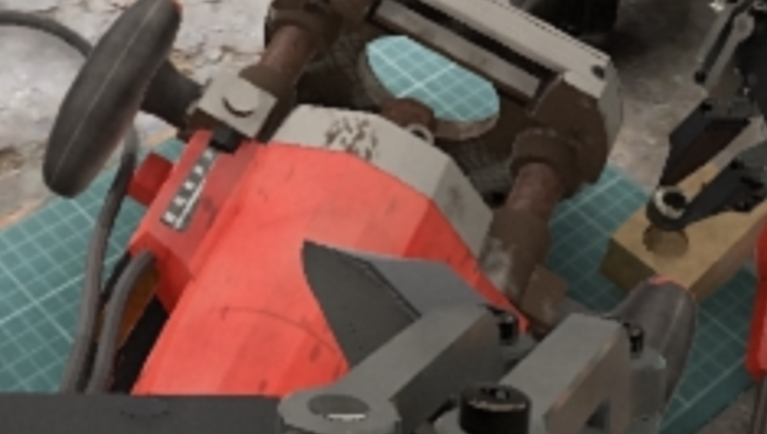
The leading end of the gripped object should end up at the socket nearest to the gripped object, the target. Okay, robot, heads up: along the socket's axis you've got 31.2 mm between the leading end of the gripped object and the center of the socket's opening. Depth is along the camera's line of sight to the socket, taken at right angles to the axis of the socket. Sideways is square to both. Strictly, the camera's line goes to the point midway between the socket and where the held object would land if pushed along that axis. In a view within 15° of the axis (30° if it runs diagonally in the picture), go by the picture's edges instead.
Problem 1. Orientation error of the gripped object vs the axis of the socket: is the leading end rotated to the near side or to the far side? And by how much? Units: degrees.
Unclear from this view: somewhere between 23° to the near side and 9° to the far side. I'd look again from closer, or from another side.

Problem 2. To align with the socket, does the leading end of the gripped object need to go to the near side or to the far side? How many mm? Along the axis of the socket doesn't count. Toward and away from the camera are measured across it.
2 mm to the far side

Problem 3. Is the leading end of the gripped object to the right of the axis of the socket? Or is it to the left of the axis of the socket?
left

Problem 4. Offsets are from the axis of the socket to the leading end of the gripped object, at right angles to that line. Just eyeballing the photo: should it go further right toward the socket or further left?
It should go further right.

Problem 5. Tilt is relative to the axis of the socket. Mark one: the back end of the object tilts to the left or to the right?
right

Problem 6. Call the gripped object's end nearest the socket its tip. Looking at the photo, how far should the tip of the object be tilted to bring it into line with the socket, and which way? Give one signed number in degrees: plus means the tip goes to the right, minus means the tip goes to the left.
10°

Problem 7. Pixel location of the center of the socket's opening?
(665, 239)

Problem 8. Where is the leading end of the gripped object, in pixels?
(666, 214)

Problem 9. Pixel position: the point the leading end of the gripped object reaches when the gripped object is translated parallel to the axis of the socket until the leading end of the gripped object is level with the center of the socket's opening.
(660, 242)
